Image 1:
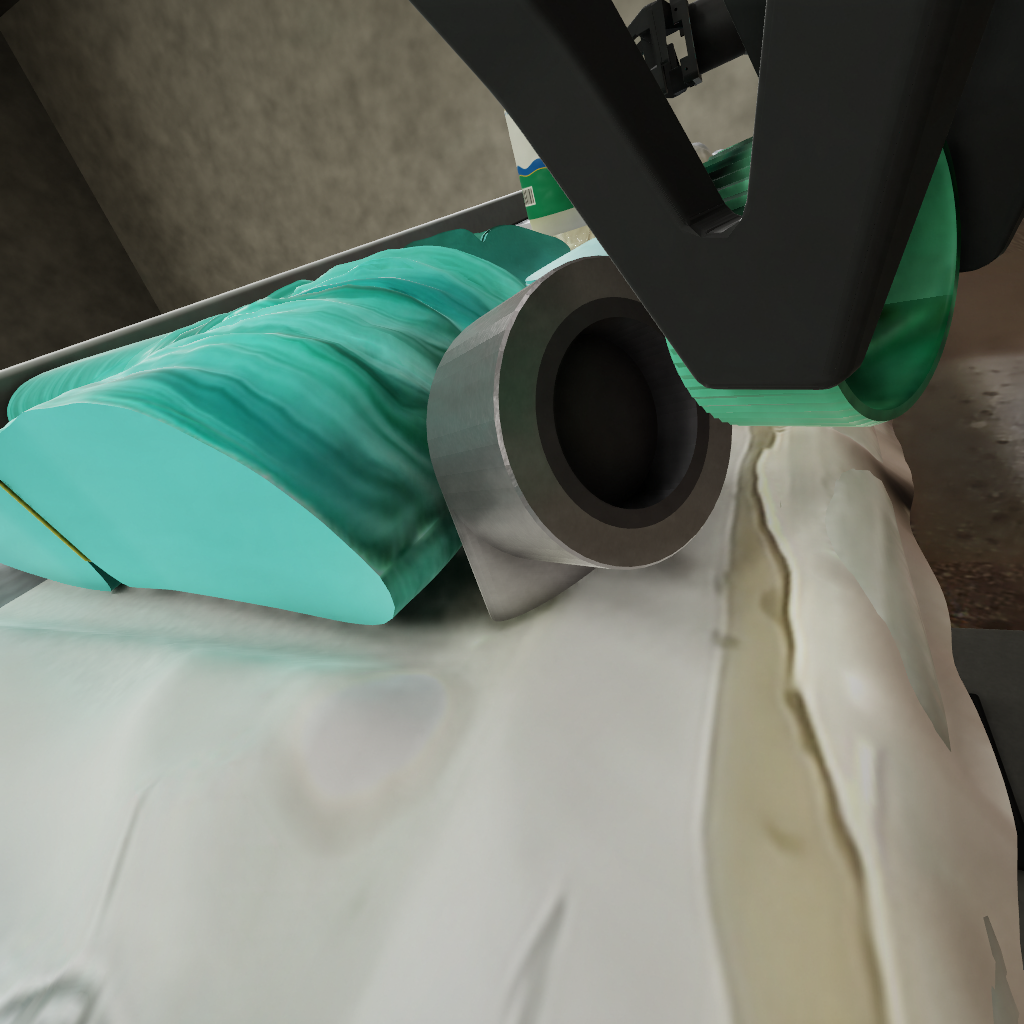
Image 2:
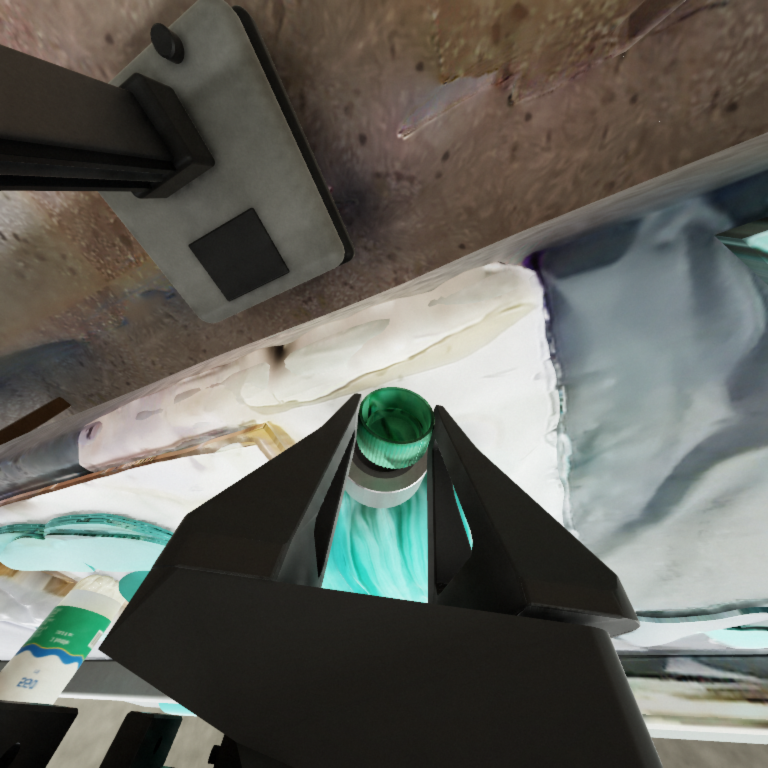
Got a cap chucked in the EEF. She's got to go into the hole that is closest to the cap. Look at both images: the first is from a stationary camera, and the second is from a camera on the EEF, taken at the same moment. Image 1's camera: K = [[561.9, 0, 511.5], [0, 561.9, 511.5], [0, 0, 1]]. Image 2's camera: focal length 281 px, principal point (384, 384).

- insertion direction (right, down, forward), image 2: [-0.08, 0.63, 0.78]
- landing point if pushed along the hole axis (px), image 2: (386, 464)
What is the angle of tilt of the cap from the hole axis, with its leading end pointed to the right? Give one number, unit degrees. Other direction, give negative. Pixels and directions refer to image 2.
0
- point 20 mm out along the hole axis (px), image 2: (387, 423)
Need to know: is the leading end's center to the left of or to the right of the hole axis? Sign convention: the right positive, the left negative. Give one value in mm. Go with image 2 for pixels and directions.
3.3
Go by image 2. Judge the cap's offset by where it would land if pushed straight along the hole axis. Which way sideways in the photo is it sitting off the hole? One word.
right
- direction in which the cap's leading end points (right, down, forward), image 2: [-0.11, 0.74, 0.67]
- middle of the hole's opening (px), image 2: (384, 442)
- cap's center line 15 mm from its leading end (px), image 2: (396, 415)
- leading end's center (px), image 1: (741, 295)
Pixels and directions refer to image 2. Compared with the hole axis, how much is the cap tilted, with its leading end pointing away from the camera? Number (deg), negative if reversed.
-9
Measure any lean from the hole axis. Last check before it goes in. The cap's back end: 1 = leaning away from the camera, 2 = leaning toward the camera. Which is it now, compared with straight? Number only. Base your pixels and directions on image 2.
1
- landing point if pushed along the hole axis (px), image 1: (594, 353)
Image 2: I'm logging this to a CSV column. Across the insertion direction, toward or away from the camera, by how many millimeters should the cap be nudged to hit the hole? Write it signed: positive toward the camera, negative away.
-11.9
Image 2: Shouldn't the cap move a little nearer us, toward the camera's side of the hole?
No
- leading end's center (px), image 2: (391, 438)
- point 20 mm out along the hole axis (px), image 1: (729, 391)
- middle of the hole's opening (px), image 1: (631, 413)
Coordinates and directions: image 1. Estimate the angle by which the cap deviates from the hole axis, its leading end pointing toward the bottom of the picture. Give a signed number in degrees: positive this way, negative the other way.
-9
